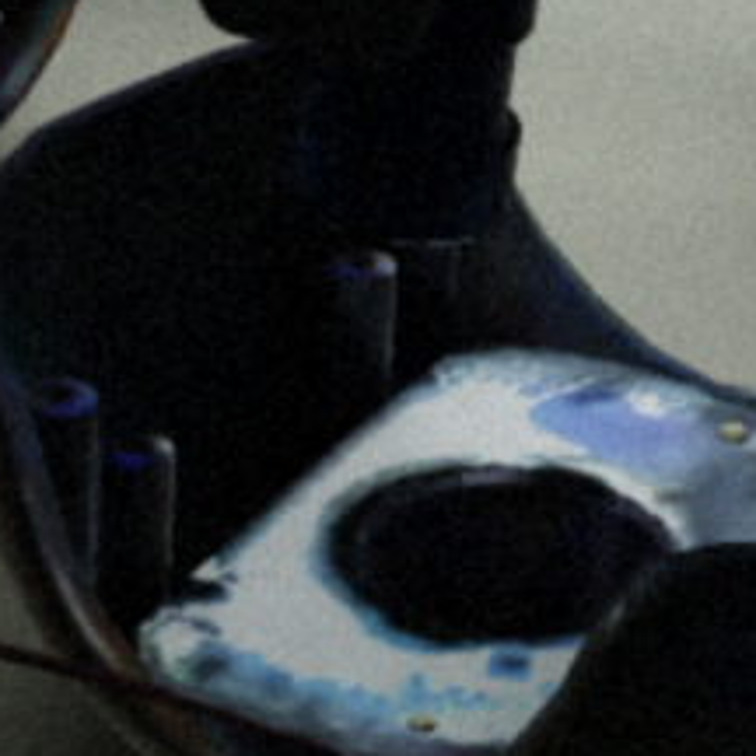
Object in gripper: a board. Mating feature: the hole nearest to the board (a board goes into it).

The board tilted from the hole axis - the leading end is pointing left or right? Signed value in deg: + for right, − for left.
-3.6
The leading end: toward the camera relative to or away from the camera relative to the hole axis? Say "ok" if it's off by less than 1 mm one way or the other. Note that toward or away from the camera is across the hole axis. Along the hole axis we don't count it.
Away
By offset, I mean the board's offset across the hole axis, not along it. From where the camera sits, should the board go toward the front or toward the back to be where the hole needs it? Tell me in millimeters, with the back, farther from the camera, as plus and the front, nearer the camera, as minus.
-3.0 mm
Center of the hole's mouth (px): [519, 550]
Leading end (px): [399, 195]
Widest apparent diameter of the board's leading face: 222 px
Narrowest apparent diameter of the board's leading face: 102 px
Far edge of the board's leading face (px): [404, 144]
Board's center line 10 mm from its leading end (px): [416, 72]
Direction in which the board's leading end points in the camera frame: [-0.15, 0.88, 0.45]
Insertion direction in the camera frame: [-0.08, 0.89, 0.45]
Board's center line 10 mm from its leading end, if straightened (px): [408, 71]
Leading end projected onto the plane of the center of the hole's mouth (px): [378, 519]
